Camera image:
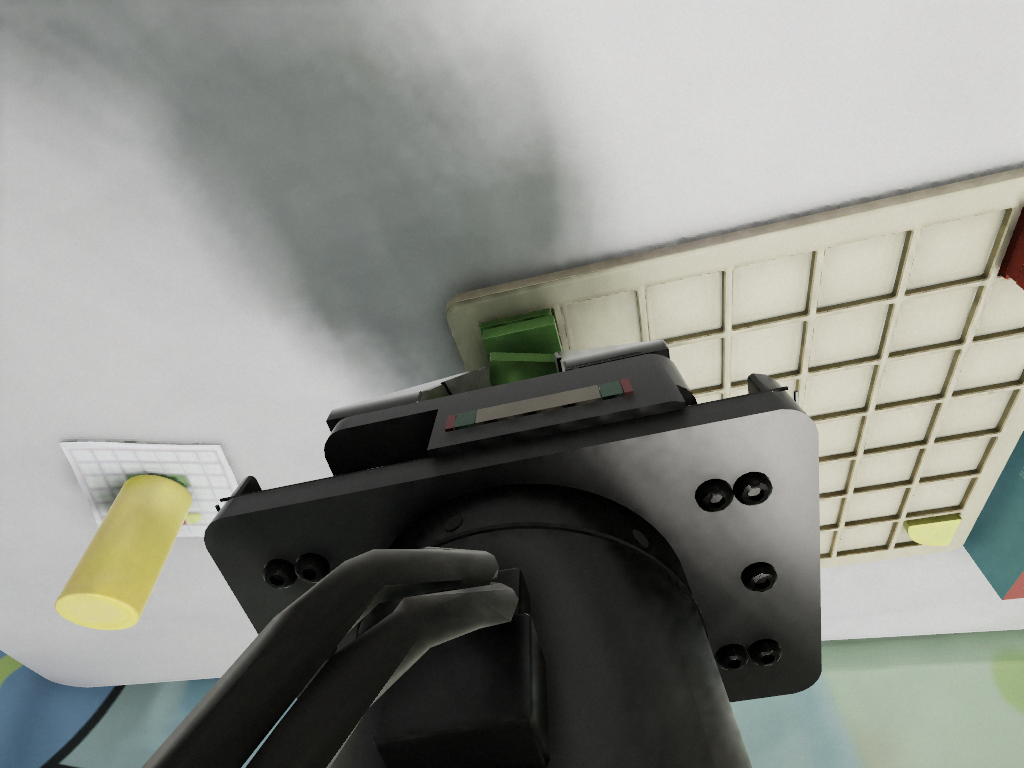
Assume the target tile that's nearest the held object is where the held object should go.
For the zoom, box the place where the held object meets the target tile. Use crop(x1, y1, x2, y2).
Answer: crop(440, 270, 600, 430)
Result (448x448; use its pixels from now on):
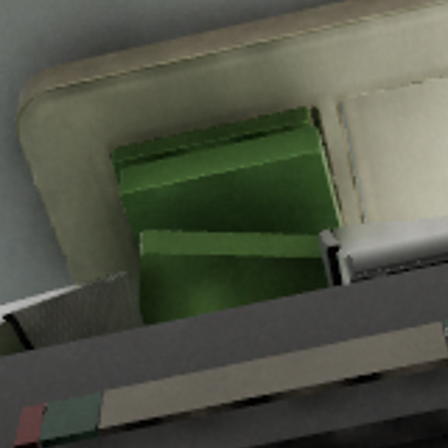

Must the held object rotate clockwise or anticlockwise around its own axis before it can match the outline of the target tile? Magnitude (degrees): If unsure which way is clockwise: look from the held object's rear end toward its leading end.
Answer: 17° anticlockwise

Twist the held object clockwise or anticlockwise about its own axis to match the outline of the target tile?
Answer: anticlockwise
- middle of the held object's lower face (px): (241, 321)

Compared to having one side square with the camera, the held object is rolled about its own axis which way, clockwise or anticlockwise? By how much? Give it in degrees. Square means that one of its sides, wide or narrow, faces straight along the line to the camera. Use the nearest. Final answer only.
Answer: 5° clockwise

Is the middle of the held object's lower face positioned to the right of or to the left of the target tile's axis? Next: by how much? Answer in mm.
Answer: 0.6 mm left

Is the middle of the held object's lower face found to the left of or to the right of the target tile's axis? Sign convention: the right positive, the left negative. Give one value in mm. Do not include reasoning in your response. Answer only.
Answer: -0.6

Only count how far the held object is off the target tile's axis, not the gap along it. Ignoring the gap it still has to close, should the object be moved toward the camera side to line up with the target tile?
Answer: Yes

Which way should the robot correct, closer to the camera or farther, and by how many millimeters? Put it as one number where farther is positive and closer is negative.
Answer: -3.1 mm

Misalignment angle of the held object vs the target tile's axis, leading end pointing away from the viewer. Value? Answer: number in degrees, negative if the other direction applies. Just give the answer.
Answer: 9

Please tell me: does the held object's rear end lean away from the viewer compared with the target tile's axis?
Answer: no
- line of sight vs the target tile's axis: 40°
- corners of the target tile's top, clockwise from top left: (117, 193), (321, 149), (360, 303), (171, 341)
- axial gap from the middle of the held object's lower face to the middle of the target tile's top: 9.7 mm
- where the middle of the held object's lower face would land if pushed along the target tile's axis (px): (239, 269)
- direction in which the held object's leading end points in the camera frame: [-0.01, -0.54, 0.84]
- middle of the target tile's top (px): (242, 250)
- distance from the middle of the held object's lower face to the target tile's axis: 3.2 mm
